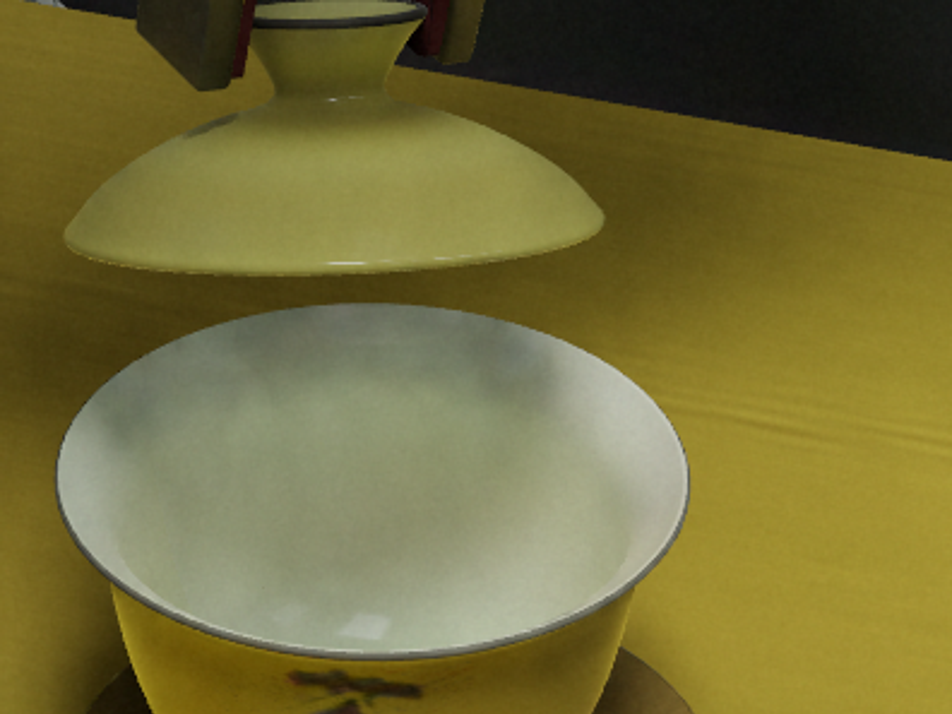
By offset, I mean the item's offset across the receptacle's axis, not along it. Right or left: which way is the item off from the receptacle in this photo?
It's off to the left.
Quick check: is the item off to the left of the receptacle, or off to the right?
It's off to the left.
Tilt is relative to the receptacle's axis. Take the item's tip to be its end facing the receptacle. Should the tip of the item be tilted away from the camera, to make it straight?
Yes
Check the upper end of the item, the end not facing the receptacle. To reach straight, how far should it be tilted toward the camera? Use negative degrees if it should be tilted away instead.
23°
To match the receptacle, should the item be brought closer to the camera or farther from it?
Closer
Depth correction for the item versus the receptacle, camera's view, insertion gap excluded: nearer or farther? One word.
nearer
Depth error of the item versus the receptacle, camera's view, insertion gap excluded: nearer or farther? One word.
farther
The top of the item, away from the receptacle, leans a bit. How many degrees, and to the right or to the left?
3° to the left
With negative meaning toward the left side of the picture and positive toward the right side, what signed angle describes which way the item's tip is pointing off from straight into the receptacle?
+3°
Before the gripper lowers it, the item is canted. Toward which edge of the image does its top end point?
Left
